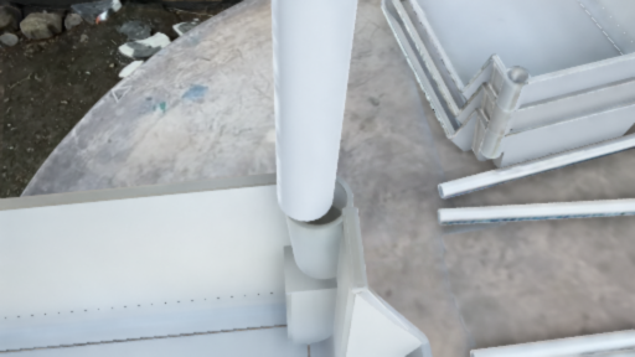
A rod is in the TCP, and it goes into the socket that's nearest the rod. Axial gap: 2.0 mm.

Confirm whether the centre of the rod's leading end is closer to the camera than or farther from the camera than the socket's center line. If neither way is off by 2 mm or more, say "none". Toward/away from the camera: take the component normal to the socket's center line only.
none

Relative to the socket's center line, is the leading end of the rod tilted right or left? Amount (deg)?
Left, 6°

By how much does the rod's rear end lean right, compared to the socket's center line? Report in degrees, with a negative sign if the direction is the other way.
6

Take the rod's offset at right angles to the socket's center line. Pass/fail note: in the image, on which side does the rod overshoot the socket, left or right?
Left

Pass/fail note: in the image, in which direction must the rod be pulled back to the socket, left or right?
Right
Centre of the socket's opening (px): (318, 199)
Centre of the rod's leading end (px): (305, 197)
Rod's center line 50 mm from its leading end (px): (311, 55)
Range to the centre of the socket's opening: 14.8 cm
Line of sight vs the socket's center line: 32°
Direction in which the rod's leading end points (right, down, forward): [-0.04, 0.55, 0.83]
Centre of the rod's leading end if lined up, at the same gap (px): (317, 195)
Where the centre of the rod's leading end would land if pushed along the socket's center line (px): (305, 201)
